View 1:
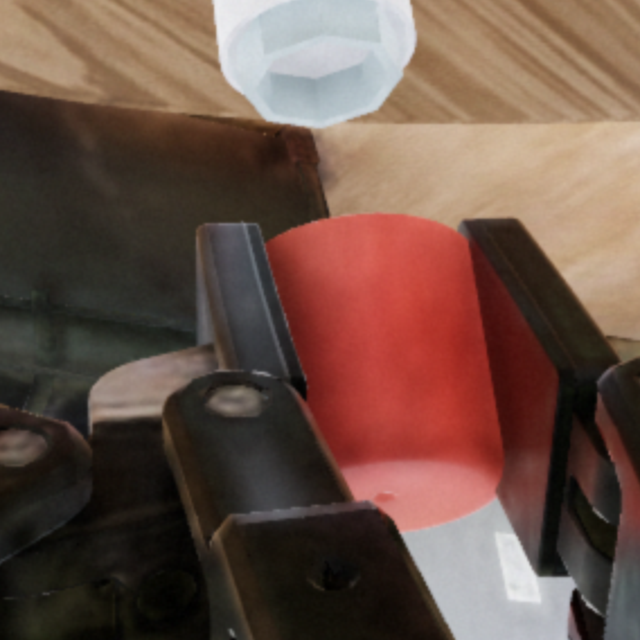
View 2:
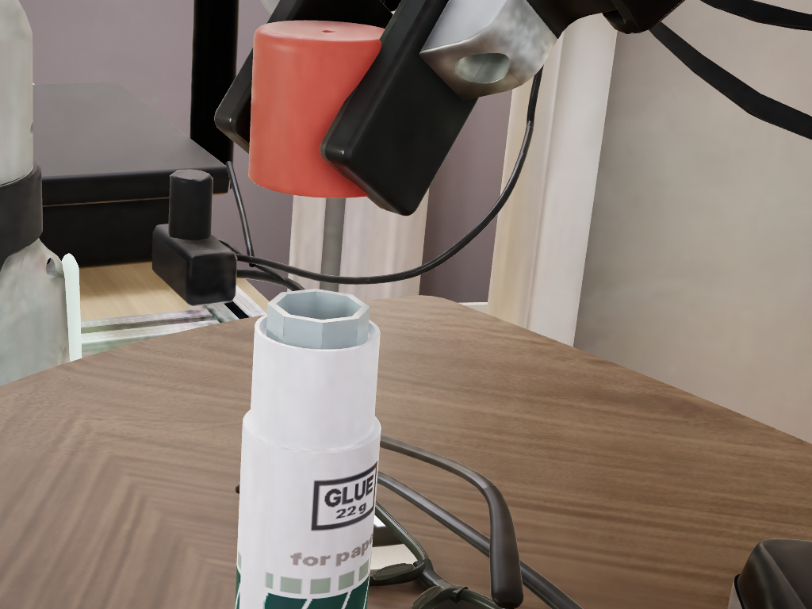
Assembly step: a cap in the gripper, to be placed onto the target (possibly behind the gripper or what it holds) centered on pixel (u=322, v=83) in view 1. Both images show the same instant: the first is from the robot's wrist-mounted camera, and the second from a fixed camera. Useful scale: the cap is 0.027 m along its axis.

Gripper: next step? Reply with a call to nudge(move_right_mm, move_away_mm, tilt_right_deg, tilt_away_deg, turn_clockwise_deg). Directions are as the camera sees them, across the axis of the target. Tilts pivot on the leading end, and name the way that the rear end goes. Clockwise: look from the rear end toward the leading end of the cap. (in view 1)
nudge(-0.6, -2.0, 1, 0, 0)
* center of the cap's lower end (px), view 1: [354, 272]
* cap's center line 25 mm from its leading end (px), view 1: [383, 485]
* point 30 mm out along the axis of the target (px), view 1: [354, 309]
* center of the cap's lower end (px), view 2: [322, 179]
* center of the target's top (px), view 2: [318, 305]
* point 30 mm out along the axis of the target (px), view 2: [327, 146]
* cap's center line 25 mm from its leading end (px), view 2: [329, 39]
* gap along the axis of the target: 24.4 mm
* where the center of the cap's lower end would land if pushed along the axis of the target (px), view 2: [315, 308]
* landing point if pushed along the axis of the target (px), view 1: [328, 92]
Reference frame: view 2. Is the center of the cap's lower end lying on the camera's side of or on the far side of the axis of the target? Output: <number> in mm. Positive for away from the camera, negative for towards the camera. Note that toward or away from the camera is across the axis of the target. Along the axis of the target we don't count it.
-2.0
